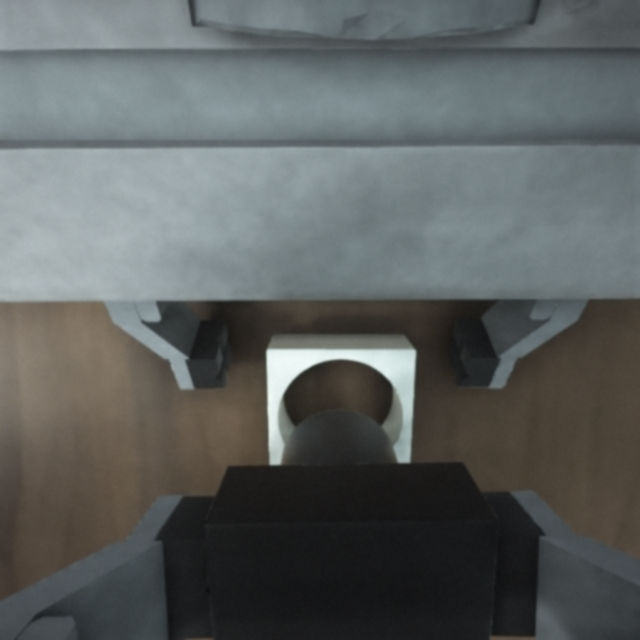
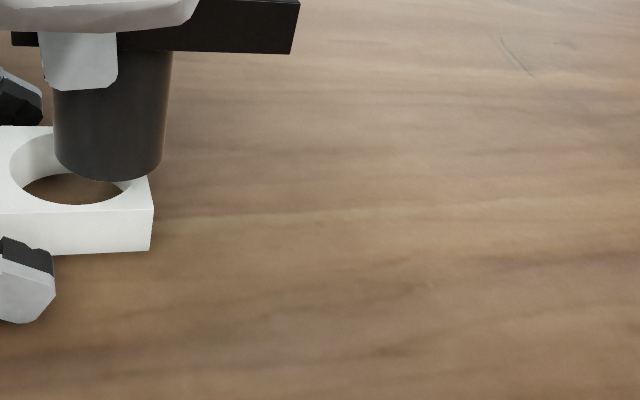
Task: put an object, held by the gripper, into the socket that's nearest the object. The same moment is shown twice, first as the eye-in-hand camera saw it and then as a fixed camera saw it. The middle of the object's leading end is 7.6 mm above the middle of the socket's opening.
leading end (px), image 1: (338, 461)
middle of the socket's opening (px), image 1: (340, 418)
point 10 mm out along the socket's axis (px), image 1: (341, 433)
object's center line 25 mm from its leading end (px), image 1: (341, 511)
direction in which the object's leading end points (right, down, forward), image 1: [0.01, -0.20, 0.98]
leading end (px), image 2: (109, 149)
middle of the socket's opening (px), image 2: (74, 165)
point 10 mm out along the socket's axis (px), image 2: (75, 142)
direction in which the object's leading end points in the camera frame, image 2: [-0.22, 0.76, 0.61]
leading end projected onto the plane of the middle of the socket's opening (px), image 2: (108, 167)
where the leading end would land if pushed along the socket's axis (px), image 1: (337, 449)

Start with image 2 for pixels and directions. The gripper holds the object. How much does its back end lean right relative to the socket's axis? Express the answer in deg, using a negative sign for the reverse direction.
-1

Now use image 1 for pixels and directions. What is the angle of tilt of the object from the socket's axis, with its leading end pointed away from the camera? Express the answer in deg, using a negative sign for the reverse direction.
1

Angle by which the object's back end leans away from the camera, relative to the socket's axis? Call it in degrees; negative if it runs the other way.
-1
